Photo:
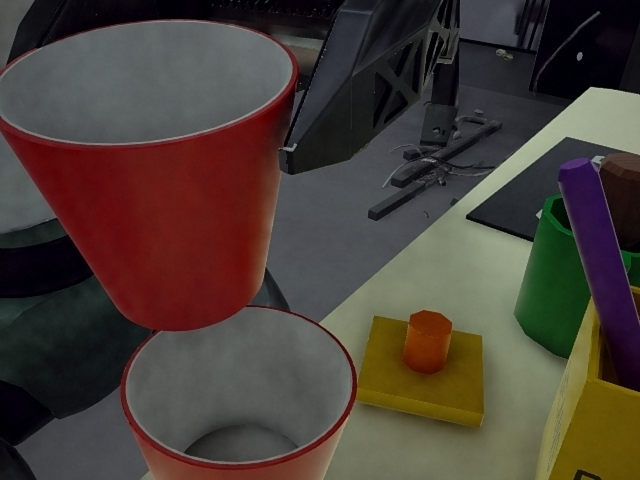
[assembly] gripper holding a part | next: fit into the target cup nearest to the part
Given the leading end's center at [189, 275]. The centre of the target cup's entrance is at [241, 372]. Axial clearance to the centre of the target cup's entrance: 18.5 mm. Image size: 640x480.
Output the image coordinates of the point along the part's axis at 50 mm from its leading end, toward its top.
[148, 71]

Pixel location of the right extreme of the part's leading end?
[265, 267]

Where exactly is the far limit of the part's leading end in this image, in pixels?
[188, 228]

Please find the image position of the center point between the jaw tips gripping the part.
[125, 121]

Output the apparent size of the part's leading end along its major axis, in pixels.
157 px

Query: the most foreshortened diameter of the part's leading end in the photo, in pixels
102 px

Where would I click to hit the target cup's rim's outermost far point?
[236, 308]

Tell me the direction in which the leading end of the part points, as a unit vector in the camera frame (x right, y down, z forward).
[0.00, 0.77, 0.64]

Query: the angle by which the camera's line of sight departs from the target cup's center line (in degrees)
48 deg

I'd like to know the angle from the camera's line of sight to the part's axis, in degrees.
48 deg

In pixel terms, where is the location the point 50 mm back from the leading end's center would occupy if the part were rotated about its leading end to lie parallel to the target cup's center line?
[177, 56]

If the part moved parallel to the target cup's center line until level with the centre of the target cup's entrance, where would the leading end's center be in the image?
[192, 337]

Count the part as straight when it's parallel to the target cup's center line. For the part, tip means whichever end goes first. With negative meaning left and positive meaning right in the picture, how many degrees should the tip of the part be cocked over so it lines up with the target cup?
-6°

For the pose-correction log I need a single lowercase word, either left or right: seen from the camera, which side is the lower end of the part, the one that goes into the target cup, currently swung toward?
right

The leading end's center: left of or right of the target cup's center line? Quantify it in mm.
Left, 11.5 mm

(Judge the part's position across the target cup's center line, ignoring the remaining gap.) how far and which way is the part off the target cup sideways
11.5 mm left

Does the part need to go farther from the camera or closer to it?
Closer to the camera, by 13.7 mm.

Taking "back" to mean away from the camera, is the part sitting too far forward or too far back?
too far back

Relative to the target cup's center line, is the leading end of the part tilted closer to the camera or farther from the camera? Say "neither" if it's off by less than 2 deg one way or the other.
Farther
